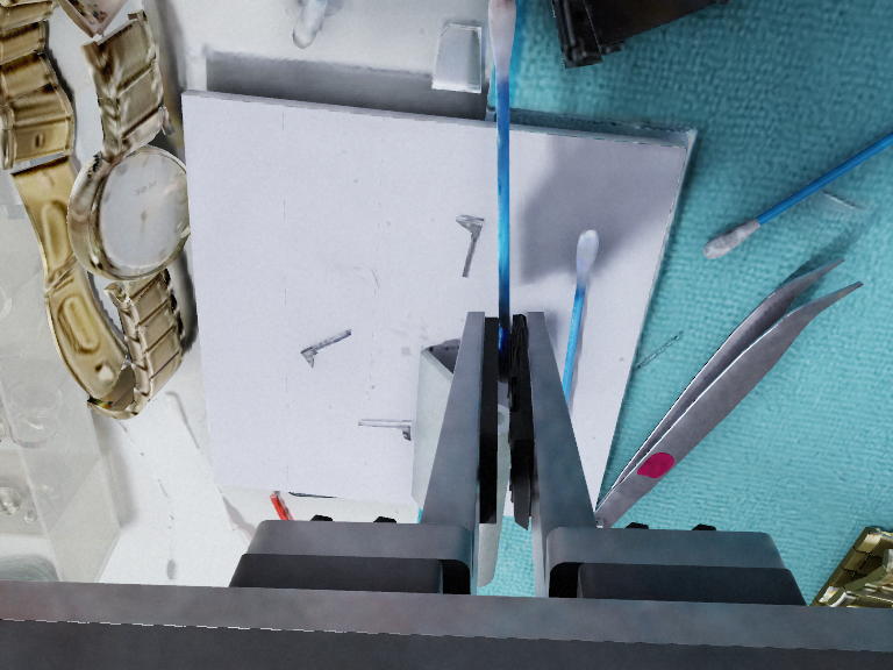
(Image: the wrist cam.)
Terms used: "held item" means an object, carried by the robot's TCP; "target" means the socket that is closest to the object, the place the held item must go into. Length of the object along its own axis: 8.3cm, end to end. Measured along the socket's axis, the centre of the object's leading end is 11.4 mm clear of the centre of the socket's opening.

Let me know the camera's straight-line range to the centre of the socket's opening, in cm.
18.5 cm
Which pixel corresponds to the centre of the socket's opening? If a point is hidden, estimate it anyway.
(491, 417)
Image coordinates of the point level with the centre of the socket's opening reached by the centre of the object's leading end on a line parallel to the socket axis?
(499, 422)
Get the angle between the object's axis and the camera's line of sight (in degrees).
58.6 degrees
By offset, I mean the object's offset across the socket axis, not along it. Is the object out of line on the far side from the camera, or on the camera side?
On the camera side, 1.4 mm.
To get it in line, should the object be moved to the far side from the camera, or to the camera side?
To the far side from the camera, 1.4 mm.
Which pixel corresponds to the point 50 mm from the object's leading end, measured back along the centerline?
(504, 166)
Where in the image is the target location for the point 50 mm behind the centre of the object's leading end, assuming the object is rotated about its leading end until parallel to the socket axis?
(532, 171)
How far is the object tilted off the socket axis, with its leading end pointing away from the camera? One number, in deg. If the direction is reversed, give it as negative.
-2.2
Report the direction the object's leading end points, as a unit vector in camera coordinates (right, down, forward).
[0.04, 0.88, 0.47]
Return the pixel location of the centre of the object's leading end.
(505, 382)
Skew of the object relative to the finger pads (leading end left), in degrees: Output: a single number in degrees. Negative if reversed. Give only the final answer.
-0.9
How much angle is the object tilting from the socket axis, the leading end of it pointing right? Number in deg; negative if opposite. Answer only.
+6.4
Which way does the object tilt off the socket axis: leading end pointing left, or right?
right
